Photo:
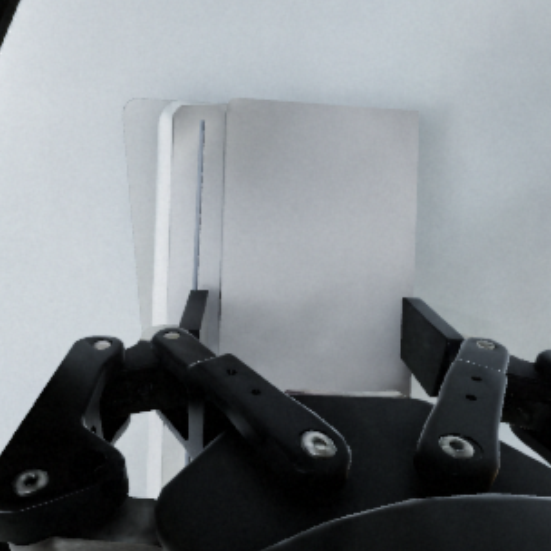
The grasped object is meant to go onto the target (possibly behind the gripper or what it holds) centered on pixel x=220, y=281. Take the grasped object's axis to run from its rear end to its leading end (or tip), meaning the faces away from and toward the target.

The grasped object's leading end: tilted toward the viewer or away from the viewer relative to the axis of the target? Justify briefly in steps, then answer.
Leading end at [271, 321]
20 mm back along its center line: [277, 320]
If it were straight, that would be at [277, 346]
The difference has a component of 21.8 px toward the viewer
At about 2.24 px/mm, that's 21.8 / 2.24 = 9.7 mm
Its rear end leans asin(9.7 / 20) = 29° that way, so its leading end points away from the viewer
Answer: away
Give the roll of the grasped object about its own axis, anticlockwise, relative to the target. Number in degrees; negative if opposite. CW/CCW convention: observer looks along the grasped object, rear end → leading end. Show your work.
Across its leading end, its midline runs from [264, 529] to [277, 113]
Matched to the target, that would run from [268, 529] to [273, 113]
So it's rolled about 1° clockwise
Answer: -1
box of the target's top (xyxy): [120, 97, 325, 405]
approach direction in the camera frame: [-0.03, -0.49, 0.87]
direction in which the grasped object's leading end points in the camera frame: [-0.03, 0.00, 1.00]
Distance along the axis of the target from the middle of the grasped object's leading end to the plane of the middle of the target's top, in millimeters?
Can't tell exactly at this size: probably 38 to 62 mm. A closer look would settle it.
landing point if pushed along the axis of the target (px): [258, 271]
